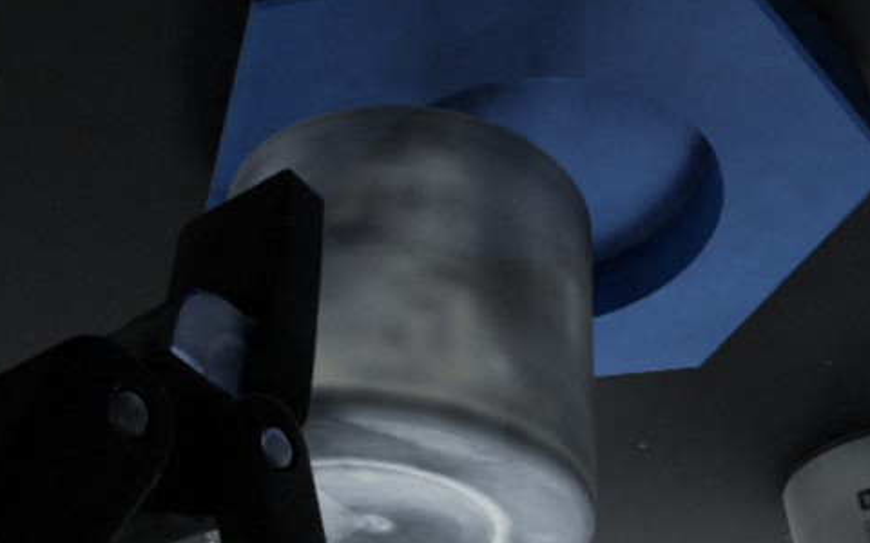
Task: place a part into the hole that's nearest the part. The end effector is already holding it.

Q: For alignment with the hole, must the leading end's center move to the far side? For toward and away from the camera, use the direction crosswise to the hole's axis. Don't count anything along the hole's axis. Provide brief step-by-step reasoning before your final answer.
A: Leading end at (390, 237), hole at (515, 218)
Gap along the axis ≈ 6.1 mm
Pushed straight in, it lands at (392, 210)
Its miss has a component of 10.3 px to the near side
Scale that way ≈ 4.07 px/mm
Offset = 10.3 / 4.07 = 2.5 mm
=> Yes
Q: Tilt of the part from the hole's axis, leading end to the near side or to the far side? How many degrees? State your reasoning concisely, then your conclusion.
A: If it were straight, the part would be seen about 48° from end-on
It's seen about 50° from end-on
Its rear end leans 50 - 48 = 2° to the far side, so its leading end points to the near side
=> Near side, 2 degrees
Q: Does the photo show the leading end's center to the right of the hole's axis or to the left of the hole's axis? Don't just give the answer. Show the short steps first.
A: Leading end at (390, 237), hole at (515, 218)
Gap along the axis ≈ 6.1 mm
Pushed straight in, it lands at (392, 210)
Its miss has a component of 123.0 px left
Scale that way ≈ 6.02 px/mm
Offset = 123.0 / 6.02 = 20.4 mm
=> Left
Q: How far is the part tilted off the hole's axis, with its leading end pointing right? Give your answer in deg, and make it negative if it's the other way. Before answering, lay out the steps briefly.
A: Leading end at (390, 237)
50 mm back along its center line: (354, 519)
If it were straight, that would be at (378, 518)
The difference has a component of 24.3 px left
At about 7.46 px/mm, that's 24.3 / 7.46 = 3.3 mm
Its rear end leans asin(3.3 / 50) = 4° that way, so its leading end points right
=> +4
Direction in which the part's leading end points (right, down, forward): [0.14, -0.79, 0.60]
